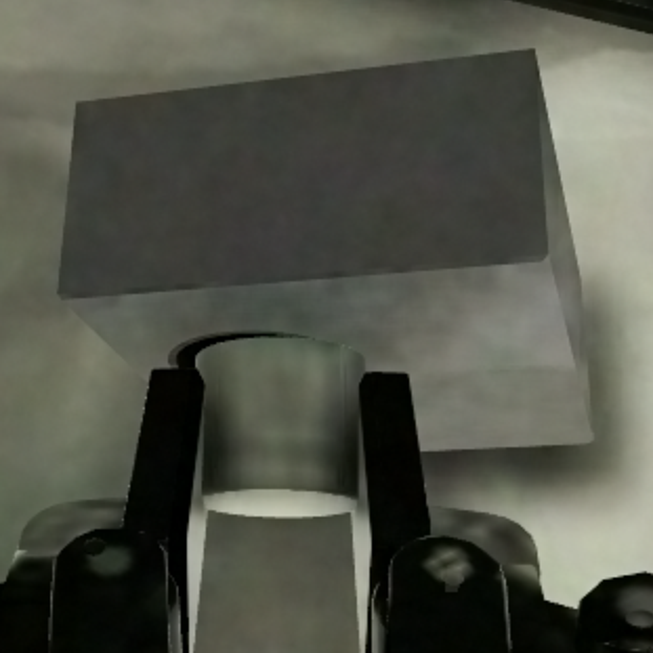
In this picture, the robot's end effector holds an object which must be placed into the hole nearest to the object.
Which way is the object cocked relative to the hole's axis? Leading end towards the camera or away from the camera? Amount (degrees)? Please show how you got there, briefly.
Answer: If it were straight, the object would be seen about 70° from end-on
It's seen about 75° from end-on
Its rear end leans 75 - 70 = 5° away from the camera, so its leading end points towards the camera
So: Towards, 5°

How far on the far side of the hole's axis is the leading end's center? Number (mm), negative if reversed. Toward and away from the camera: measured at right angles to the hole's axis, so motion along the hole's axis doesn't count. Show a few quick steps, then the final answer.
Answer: Leading end at (280, 360), hole at (258, 363)
Gap along the axis ≈ 5.2 mm
Pushed straight in, it lands at (281, 323)
Its miss has a component of 40.5 px towards the camera
Scale that way ≈ 2.48 px/mm
Offset = 40.5 / 2.48 = 16.3 mm
So: -16.3

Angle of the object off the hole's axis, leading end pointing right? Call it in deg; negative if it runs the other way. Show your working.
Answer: Leading end at (280, 360)
10 mm back along its center line: (279, 434)
If it were straight, that would be at (279, 432)
The difference has a component of 0.7 px right
At about 7.66 px/mm, that's 0.7 / 7.66 = 0.1 mm
Its rear end leans asin(0.1 / 10) = 1° that way, so its leading end points left
So: -1
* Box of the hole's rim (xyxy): [175, 333, 342, 389]
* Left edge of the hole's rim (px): (175, 360)
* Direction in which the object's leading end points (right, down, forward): [0.02, -0.92, 0.38]
